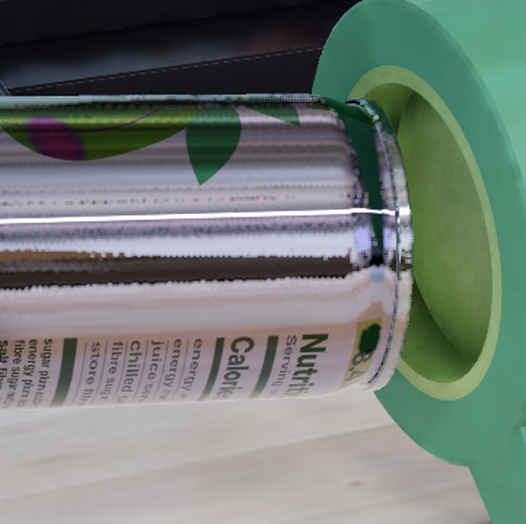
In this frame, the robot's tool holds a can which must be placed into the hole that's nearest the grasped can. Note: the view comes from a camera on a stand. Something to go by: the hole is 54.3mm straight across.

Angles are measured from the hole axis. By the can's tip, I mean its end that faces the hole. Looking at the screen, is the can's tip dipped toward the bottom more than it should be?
Yes

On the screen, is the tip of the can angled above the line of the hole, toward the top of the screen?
No
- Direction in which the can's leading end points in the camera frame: [0.95, -0.03, 0.32]

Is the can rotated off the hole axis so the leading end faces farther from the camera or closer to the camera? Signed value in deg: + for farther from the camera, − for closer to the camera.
-9

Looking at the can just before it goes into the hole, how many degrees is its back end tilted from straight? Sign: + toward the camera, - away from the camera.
-9°
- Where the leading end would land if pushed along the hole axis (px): [413, 234]
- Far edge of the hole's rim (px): [350, 248]
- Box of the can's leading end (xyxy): [330, 97, 414, 389]
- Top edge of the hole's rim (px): [380, 84]
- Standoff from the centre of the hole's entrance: 9 mm
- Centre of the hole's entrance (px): [414, 233]
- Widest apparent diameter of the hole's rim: 306 px
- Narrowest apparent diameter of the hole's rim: 136 px
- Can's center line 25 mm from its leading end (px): [231, 247]
